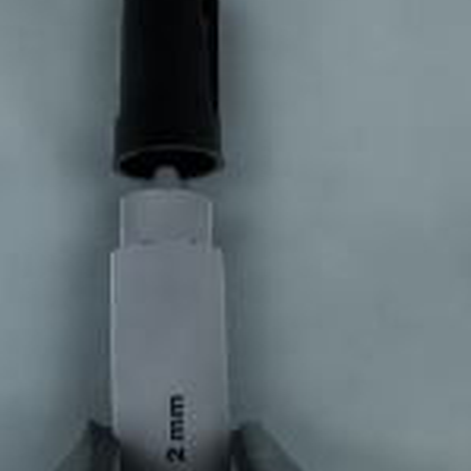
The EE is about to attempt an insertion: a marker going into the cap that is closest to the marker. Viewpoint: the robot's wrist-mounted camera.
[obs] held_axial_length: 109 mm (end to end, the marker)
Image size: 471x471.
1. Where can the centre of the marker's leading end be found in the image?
(165, 166)

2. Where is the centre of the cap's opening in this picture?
(168, 165)

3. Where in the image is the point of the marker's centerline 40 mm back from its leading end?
(174, 452)

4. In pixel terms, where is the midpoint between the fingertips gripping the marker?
(169, 417)

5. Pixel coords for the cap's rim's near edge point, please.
(167, 148)

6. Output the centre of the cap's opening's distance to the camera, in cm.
15.2 cm

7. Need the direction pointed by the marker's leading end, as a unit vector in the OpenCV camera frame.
[-0.02, -0.96, 0.29]

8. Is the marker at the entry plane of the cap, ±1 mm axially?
Yes

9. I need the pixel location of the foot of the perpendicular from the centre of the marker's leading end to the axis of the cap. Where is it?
(168, 169)

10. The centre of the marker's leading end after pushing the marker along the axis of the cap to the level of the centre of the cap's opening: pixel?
(165, 161)

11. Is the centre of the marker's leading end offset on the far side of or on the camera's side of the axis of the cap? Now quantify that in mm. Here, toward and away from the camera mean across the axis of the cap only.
Camera's side, 2 mm
